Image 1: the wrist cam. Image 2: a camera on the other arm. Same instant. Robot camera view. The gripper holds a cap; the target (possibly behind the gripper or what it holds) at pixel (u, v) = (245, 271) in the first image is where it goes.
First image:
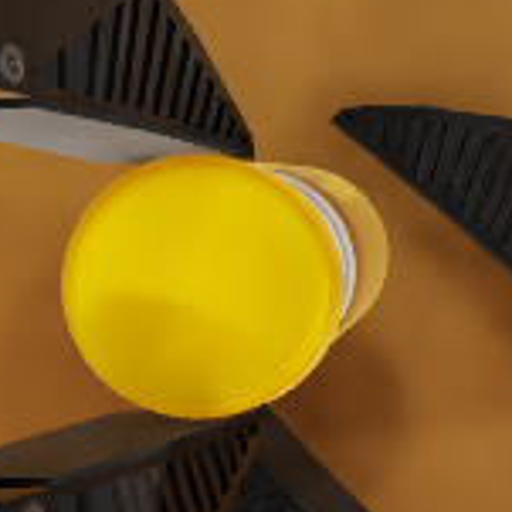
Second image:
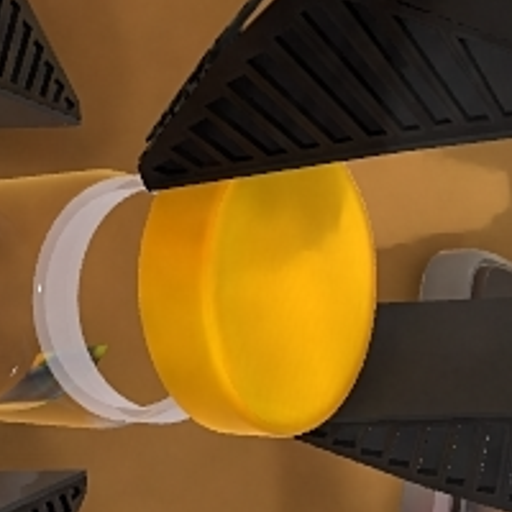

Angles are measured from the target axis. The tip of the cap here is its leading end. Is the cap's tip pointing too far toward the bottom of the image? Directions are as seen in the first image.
Yes
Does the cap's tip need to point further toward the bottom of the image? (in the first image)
No
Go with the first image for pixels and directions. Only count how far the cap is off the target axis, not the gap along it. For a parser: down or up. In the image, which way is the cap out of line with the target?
down
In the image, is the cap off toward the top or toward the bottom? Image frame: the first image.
Bottom
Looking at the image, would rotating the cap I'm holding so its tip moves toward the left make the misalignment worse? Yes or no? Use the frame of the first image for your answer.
No
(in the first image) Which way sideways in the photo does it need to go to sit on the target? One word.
right
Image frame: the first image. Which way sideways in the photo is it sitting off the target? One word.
left
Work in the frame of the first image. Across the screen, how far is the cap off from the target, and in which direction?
1.7 mm to the left
